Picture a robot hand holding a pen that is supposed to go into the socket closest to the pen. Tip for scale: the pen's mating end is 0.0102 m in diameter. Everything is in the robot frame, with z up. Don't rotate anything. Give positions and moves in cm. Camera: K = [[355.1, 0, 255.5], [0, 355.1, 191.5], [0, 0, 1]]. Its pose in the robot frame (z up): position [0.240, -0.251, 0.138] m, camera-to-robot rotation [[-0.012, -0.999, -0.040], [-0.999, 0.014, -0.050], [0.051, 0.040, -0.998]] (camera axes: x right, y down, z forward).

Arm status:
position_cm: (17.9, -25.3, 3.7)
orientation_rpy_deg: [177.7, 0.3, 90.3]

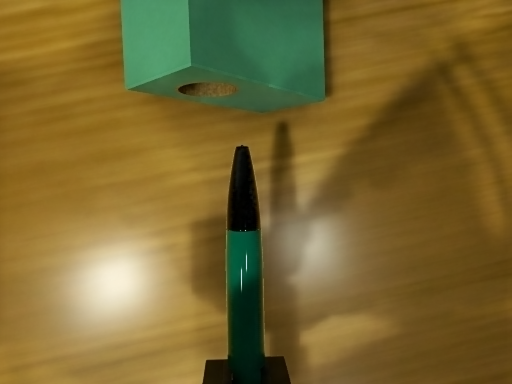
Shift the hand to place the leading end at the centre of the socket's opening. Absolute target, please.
(19.5, -24.4, 3.2)
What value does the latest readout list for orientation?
[177.7, 0.3, 90.3]
